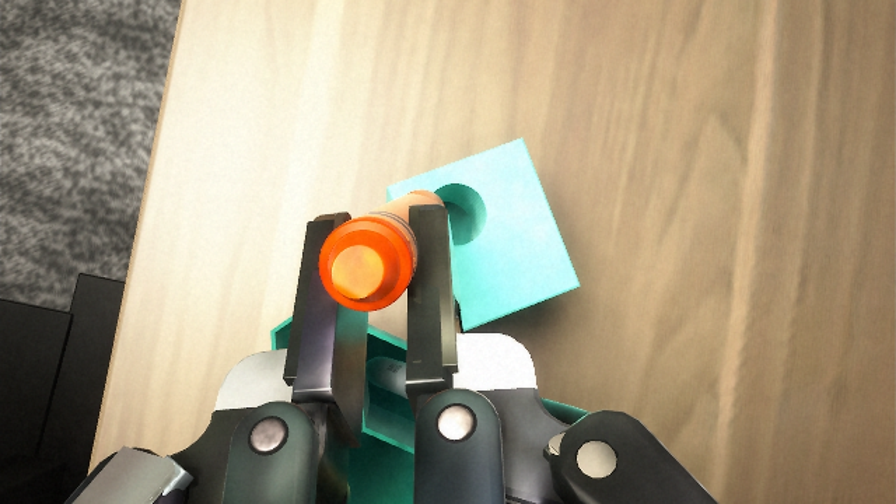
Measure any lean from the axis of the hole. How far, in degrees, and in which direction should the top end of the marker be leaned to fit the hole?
7.8° to the right
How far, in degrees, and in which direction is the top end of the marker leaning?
7.8° to the left
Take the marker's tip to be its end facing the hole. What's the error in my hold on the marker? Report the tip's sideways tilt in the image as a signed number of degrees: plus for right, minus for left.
7.8°
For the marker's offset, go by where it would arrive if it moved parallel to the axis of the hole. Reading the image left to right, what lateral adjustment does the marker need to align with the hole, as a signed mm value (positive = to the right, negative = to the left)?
+10.6 mm
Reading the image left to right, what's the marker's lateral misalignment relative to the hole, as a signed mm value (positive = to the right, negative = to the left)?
-10.6 mm
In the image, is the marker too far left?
Yes
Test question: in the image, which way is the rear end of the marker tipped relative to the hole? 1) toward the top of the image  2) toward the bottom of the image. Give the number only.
2
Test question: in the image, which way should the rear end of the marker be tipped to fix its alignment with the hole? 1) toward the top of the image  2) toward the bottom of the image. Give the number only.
1
